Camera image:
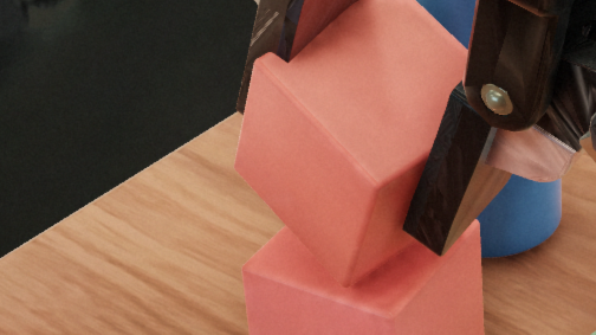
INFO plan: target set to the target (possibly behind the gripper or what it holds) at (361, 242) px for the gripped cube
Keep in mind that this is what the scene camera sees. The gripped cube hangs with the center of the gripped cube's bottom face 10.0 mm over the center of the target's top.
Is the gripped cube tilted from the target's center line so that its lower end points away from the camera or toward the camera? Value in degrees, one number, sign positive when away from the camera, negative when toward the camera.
+22

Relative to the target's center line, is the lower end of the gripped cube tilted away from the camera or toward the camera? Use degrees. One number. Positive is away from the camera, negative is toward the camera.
+22

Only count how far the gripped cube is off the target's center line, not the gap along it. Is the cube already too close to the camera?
No

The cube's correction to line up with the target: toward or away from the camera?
Toward

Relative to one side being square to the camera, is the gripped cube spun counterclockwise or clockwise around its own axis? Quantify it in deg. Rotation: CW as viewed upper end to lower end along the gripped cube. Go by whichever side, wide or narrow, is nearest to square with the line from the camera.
clockwise, 35 degrees

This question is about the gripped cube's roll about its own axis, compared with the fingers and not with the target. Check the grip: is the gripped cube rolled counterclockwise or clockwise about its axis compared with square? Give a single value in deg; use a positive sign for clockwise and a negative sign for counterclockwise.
+12

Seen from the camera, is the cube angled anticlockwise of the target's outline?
No

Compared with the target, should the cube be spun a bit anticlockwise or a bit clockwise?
anticlockwise

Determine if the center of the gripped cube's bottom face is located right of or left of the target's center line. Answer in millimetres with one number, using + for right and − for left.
-0.4
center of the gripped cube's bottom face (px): x=354, y=185
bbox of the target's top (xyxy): [237, 175, 482, 318]
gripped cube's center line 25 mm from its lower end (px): x=382, y=92
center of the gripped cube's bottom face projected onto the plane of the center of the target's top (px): x=358, y=235
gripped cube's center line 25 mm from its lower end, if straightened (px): x=343, y=52
